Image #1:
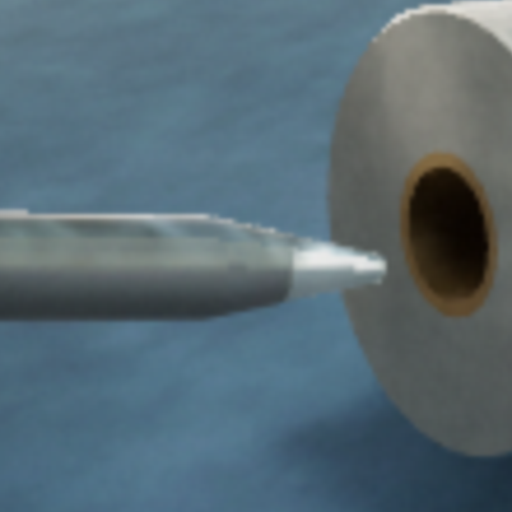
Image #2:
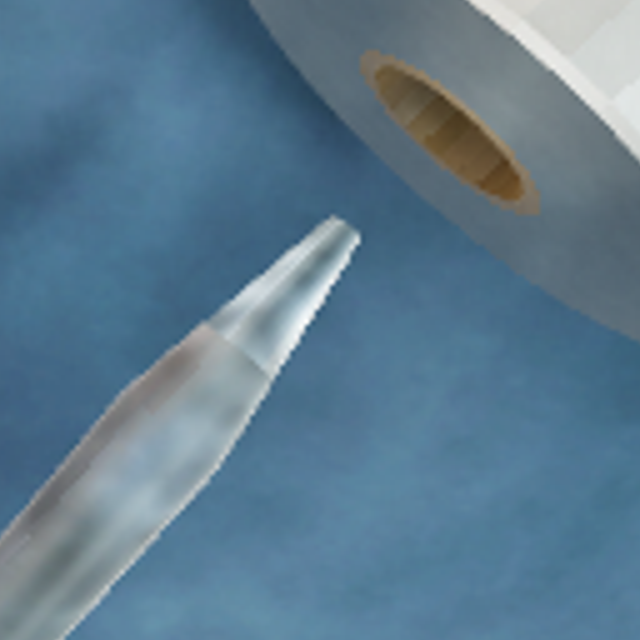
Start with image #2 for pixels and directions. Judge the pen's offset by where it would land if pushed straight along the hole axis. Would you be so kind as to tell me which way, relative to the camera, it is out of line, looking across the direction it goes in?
Away from the camera
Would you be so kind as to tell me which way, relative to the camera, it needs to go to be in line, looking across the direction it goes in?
Toward the camera
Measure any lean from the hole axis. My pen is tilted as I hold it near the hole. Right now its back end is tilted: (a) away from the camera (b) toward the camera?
b
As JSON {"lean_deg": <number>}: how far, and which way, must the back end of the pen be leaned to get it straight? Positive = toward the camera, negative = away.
{"lean_deg": -7}
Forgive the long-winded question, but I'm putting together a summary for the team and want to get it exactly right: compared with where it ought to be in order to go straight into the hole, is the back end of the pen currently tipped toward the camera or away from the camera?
Toward
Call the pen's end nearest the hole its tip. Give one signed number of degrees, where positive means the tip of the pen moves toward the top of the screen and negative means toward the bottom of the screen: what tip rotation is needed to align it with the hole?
-6
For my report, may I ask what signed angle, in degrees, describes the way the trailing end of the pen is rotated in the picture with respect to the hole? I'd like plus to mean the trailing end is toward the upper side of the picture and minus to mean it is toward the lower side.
-6°
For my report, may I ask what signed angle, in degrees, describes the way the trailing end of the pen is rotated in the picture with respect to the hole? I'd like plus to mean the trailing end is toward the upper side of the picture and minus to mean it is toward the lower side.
-6°
